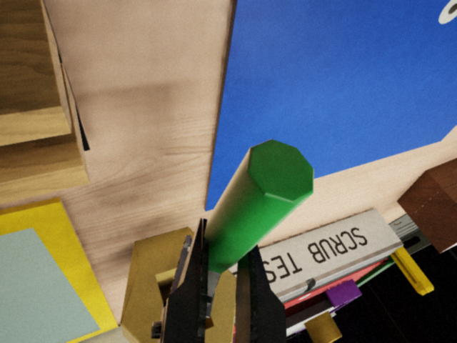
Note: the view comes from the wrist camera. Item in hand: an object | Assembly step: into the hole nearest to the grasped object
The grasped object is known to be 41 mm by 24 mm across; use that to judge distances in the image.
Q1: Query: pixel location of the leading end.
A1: (196, 275)
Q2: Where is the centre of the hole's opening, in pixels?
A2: (183, 299)
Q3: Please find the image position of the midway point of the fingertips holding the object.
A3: (224, 221)
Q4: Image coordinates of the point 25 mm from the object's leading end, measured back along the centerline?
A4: (206, 262)
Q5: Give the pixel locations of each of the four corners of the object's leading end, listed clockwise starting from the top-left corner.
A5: (185, 236), (222, 247), (208, 318), (165, 307)
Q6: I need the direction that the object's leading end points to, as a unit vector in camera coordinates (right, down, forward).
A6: [-0.29, 0.52, 0.80]
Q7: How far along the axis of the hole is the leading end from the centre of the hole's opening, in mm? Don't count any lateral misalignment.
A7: 28.7 mm
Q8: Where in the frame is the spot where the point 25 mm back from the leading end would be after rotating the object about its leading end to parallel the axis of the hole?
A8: (202, 257)
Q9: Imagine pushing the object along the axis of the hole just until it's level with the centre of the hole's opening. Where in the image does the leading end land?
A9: (190, 291)
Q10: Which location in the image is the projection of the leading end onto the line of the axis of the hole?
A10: (188, 283)
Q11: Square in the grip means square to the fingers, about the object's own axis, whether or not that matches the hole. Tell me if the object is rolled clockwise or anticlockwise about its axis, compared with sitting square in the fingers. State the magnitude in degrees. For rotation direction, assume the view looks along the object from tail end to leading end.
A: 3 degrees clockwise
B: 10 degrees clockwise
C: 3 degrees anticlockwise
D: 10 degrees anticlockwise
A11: B
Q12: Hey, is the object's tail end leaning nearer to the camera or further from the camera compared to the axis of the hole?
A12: Nearer
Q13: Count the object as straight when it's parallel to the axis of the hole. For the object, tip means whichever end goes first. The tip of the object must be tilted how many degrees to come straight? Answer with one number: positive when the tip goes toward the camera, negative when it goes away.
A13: +5°
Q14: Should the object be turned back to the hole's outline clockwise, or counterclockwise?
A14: counterclockwise
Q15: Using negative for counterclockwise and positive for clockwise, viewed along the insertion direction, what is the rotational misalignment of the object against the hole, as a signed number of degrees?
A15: +33°
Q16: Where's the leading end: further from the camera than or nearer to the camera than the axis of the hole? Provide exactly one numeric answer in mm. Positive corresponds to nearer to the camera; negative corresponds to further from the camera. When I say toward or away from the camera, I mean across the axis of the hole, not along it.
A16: -6.0
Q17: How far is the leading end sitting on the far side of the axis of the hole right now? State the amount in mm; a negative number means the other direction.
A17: 6.0
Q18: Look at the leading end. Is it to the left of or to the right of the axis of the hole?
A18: Right
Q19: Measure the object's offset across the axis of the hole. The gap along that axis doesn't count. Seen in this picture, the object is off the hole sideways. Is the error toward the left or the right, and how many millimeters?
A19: Toward the right, 2.7 mm
